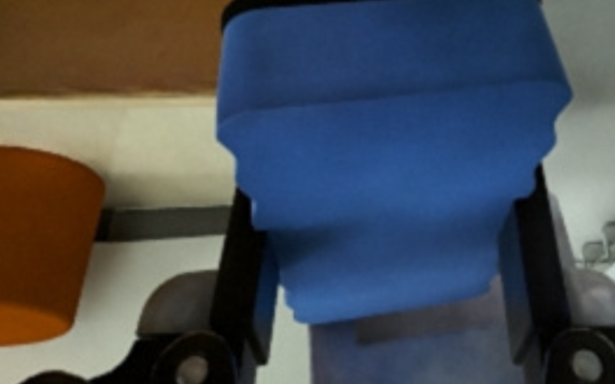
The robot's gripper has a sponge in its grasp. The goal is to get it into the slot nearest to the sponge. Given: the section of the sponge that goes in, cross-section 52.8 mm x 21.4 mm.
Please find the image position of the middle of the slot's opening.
[447, 288]
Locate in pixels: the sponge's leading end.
[391, 272]
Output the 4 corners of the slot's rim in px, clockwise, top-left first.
[348, 262], [529, 237], [549, 315], [355, 346]
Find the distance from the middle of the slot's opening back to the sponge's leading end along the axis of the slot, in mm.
1.5 mm
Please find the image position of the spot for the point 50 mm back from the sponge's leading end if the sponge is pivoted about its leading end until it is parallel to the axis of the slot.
[395, 203]
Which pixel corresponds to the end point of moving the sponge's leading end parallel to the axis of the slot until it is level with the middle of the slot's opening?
[390, 274]
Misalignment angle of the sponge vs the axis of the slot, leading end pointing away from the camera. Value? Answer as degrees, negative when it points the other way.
-1.5
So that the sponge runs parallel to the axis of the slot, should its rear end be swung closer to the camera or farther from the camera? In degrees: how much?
Closer, 1.5°
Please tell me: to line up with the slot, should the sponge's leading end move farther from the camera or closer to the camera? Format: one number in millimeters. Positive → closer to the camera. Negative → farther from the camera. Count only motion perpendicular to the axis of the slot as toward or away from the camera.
0.5
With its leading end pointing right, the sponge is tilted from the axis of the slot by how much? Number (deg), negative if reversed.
1.2
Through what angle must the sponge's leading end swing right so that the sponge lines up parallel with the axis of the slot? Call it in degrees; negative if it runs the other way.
-1.2
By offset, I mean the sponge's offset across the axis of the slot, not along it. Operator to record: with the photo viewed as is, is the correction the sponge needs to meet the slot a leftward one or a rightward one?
Rightward
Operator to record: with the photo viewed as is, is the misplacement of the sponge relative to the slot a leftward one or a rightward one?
Leftward
